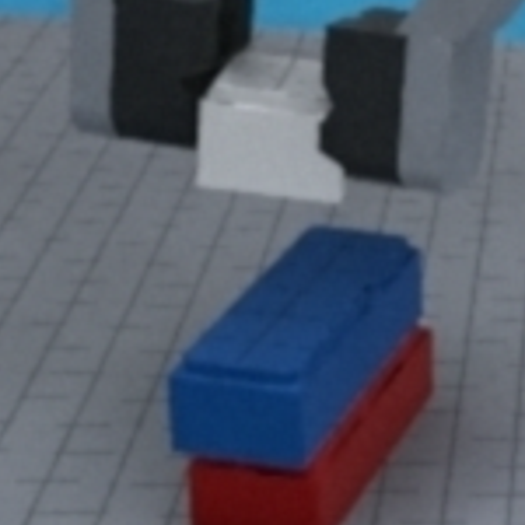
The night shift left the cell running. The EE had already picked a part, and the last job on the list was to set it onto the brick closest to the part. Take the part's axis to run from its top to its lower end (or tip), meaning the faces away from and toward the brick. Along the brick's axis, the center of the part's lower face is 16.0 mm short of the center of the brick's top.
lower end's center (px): (280, 172)
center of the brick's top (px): (302, 291)
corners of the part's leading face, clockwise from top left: (225, 142), (357, 158), (340, 204), (196, 186)
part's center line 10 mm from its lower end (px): (285, 87)
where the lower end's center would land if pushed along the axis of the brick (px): (285, 299)

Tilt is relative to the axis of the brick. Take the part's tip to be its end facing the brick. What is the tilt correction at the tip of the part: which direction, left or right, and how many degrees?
Right, 5°

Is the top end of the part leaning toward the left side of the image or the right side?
Right side

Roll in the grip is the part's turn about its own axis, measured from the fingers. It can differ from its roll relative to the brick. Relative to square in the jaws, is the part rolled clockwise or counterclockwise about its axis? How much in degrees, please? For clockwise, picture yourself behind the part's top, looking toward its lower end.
counterclockwise, 14°

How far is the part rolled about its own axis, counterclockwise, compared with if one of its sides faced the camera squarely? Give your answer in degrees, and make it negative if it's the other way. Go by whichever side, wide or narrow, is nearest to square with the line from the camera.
-6

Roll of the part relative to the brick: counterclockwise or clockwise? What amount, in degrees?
counterclockwise, 13°

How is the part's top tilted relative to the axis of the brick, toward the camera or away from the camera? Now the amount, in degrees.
away, 6°

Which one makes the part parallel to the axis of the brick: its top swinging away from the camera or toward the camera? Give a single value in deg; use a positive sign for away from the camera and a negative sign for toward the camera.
-6

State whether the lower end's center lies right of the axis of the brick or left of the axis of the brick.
left

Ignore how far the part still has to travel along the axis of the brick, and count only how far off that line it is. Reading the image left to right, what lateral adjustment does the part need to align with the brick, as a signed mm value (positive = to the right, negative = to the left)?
+2.0 mm

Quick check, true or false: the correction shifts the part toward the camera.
False

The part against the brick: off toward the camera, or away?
toward the camera
